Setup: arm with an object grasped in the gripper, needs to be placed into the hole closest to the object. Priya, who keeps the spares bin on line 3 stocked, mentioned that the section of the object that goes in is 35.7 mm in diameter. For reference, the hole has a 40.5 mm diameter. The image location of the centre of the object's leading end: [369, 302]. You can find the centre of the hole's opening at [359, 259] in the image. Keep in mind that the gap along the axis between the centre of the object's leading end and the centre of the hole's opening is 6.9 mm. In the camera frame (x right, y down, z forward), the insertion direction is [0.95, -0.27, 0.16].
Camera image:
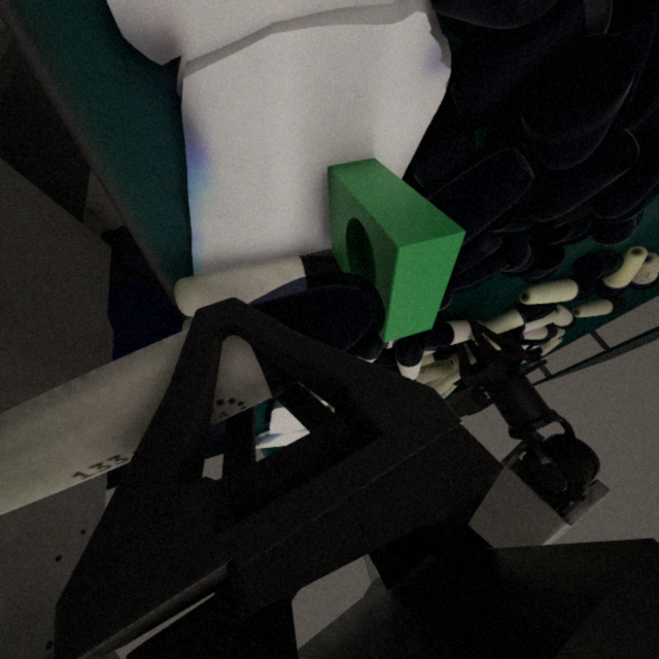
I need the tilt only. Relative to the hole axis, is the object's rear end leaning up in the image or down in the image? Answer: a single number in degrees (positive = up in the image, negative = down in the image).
-7
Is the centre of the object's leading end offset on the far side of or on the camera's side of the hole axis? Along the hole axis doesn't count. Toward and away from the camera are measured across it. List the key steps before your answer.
Leading end at [369, 302], hole at [359, 259]
Gap along the axis ≈ 6.9 mm
Pushed straight in, it lands at [383, 298]
Its miss has a component of 15.0 px towards the camera
Scale that way ≈ 0.71 px/mm
Offset = 15.0 / 0.71 = 21.1 mm
Answer: Camera's side
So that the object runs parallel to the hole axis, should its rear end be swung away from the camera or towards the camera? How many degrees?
Away, 11°
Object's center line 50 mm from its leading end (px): [266, 348]
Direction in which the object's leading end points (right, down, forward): [0.86, -0.39, 0.32]
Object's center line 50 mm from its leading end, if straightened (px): [260, 331]
